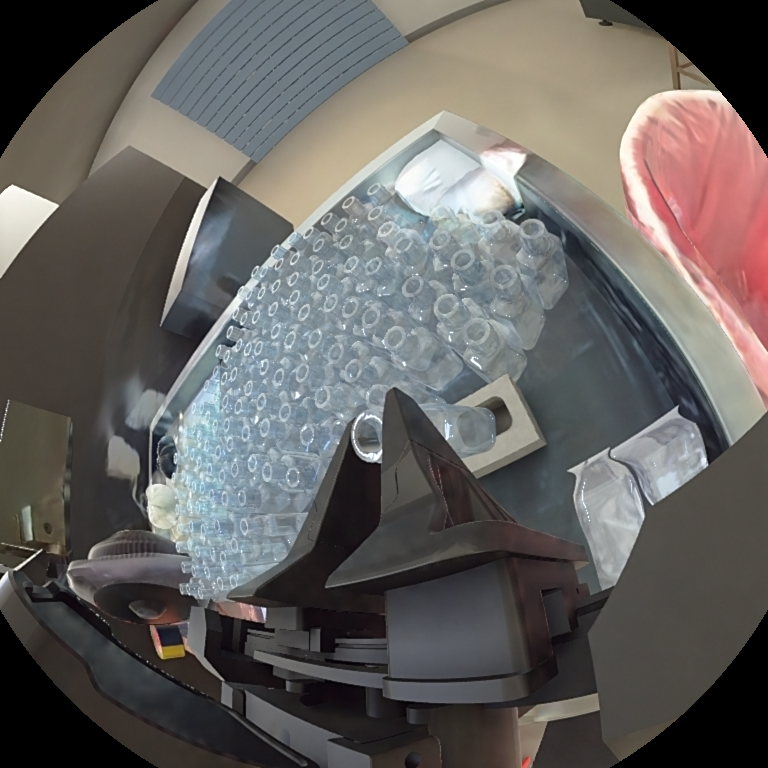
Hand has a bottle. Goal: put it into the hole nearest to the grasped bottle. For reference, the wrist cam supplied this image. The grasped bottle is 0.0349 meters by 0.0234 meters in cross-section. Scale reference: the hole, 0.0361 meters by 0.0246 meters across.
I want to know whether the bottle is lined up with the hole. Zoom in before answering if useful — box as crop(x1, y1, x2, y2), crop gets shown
crop(360, 290, 570, 500)
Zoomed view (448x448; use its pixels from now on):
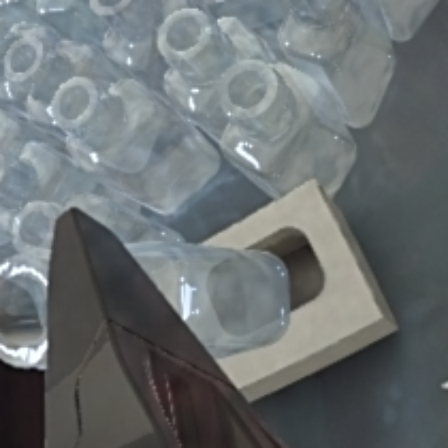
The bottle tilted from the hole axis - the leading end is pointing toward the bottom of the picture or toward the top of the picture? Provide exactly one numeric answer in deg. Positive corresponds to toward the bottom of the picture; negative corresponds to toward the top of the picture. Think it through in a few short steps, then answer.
Leading end at (229, 300)
50 mm back along its center line: (126, 306)
If it were straight, that would be at (140, 270)
The difference has a component of 38.5 px toward the bottom of the picture
At about 5.17 px/mm, that's 38.5 / 5.17 = 7.4 mm
Its rear end leans asin(7.4 / 50) = 9° that way, so its leading end points toward the top of the picture
Answer: -9
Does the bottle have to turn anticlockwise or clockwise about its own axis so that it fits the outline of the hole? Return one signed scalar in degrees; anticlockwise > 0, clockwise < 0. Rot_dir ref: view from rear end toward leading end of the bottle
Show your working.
Across its leading end, its midline runs from (228, 256) to (229, 343)
Matched to the hole, that would run from (211, 262) to (247, 338)
So it's rolled about 26° clockwise
Answer: 26
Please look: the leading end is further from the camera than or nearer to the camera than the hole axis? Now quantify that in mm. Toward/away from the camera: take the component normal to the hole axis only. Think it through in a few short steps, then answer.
Leading end at (229, 300), hole at (264, 281)
Gap along the axis ≈ 30.3 mm
Pushed straight in, it lands at (263, 311)
Its miss has a component of 10.0 px nearer to the camera
Scale that way ≈ 3.09 px/mm
Offset = 10.0 / 3.09 = 3.2 mm
Answer: Nearer, 3.2 mm
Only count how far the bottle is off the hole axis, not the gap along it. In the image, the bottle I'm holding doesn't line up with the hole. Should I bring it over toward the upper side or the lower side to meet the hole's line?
upper
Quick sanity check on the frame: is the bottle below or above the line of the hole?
Below
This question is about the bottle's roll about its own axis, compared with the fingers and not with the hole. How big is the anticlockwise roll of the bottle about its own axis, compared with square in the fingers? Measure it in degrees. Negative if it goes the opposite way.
-29
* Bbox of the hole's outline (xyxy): [205, 227, 325, 335]
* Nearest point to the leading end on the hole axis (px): (230, 266)
